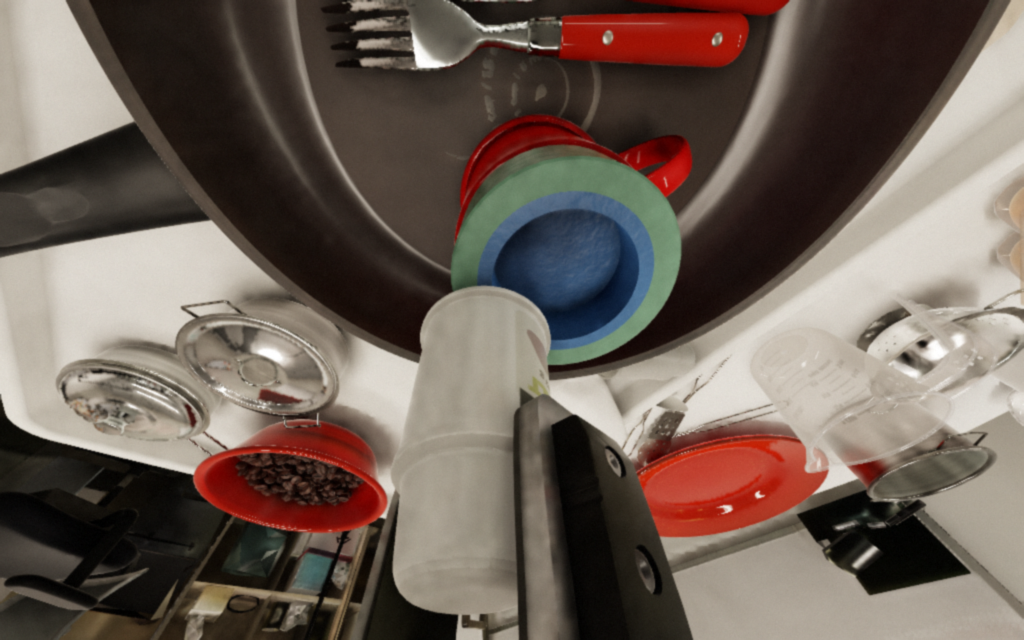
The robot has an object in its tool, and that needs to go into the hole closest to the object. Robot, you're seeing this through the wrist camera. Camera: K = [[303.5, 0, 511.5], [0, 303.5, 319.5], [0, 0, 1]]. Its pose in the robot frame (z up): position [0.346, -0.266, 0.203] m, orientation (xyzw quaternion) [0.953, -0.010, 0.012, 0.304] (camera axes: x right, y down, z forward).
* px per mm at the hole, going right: 3.1
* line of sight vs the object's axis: 39.5 deg
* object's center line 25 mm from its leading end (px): (482, 394)
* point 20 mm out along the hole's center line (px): (577, 318)
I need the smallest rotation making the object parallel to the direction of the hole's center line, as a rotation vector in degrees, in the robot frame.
[0, 0, 0]
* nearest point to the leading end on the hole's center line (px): (565, 285)
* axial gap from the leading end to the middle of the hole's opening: 1.2 mm
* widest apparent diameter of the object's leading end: 128 px
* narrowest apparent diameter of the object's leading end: 99 px
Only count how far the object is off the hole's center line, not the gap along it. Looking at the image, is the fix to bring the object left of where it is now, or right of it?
The fix is to bring it right.
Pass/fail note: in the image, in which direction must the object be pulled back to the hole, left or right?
Right
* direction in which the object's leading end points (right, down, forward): [-0.03, -0.58, 0.81]
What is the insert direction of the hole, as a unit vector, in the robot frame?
[0.00, 0.00, -1.00]
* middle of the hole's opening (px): (564, 283)
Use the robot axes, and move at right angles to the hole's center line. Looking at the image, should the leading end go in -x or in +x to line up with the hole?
+x
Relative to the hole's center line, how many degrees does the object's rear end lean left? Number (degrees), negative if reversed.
+0.2
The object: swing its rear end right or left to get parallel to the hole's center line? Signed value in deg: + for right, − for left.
+0.2
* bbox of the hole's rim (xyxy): [491, 208, 639, 340]
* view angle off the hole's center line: 30.6 deg
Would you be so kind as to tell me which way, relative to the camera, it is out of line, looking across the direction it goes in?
Away from the camera
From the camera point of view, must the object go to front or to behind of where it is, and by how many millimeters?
To front, 19.5 mm
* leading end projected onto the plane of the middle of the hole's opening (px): (486, 338)
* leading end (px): (486, 340)
